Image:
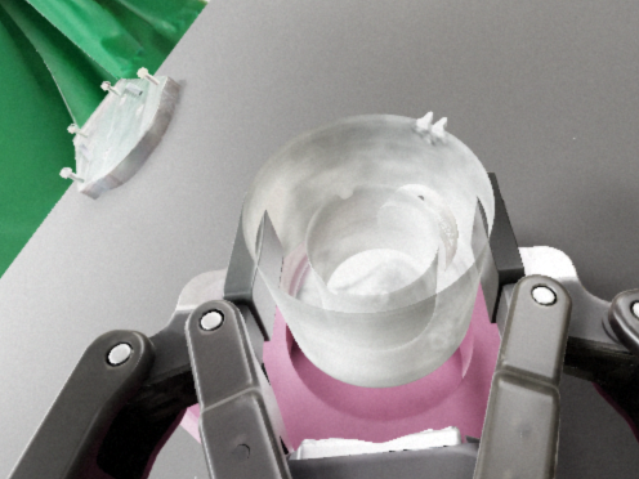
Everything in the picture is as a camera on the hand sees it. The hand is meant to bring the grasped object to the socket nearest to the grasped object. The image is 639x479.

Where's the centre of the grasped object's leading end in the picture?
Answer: (379, 295)

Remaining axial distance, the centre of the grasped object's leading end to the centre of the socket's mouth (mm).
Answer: 6.7 mm

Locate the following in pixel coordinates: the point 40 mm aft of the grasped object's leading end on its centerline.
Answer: (369, 220)

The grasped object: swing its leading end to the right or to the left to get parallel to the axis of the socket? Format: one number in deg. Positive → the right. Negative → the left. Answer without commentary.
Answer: -6.4

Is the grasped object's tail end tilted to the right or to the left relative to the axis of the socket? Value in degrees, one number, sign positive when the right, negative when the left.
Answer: -6.4

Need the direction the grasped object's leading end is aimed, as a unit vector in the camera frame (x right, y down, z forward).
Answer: [0.07, 0.64, 0.76]

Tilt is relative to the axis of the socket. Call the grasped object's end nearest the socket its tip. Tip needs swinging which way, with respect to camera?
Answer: Toward the camera.

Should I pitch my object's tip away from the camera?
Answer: No.

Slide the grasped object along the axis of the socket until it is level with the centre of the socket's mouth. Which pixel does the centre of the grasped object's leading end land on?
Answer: (378, 307)

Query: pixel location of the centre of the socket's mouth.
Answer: (380, 324)

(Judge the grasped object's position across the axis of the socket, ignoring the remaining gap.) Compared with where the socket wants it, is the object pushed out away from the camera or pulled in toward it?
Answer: Pushed out

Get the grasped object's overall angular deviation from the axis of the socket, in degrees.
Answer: 9.7°

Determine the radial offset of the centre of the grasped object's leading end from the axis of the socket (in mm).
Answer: 6.2 mm
